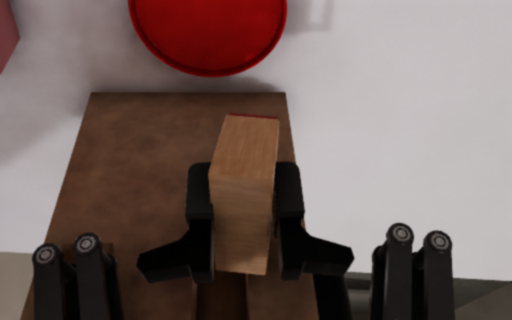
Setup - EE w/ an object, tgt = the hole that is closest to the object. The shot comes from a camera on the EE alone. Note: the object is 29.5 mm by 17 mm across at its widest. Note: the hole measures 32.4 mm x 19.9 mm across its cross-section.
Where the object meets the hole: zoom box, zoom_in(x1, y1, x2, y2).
zoom_in(70, 50, 340, 320)
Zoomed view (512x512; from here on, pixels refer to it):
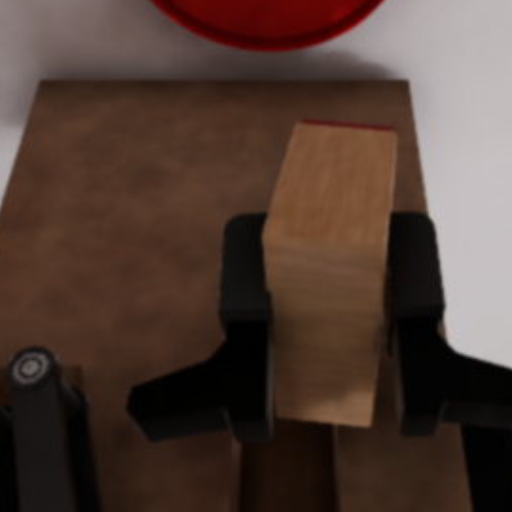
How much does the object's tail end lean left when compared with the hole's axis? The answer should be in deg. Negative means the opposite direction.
1
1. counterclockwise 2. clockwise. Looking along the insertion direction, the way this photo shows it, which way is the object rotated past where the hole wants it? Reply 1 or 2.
2
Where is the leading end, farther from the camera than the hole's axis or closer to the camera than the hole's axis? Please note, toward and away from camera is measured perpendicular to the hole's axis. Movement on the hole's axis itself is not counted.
farther
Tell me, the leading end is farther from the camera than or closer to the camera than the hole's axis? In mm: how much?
farther, 12.0 mm
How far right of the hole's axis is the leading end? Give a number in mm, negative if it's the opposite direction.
9.2
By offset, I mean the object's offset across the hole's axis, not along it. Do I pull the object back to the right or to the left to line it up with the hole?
left
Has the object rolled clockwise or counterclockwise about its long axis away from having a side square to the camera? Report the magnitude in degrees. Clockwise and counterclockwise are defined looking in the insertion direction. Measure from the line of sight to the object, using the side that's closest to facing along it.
clockwise, 7 degrees
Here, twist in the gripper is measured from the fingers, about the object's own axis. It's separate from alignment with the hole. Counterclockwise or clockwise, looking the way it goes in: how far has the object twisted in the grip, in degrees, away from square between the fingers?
clockwise, 9 degrees
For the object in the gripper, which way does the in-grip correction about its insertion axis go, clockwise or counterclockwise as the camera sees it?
counterclockwise
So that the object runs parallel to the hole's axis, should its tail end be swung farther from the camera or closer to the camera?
closer
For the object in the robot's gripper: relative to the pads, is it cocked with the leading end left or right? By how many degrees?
0 degrees
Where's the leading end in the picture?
(334, 357)
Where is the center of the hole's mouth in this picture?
(285, 437)
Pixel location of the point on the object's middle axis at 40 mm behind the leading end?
(335, 197)
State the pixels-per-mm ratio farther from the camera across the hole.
5.1
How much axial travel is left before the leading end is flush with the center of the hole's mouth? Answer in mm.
9.4 mm
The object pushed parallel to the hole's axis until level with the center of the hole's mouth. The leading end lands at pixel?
(332, 378)
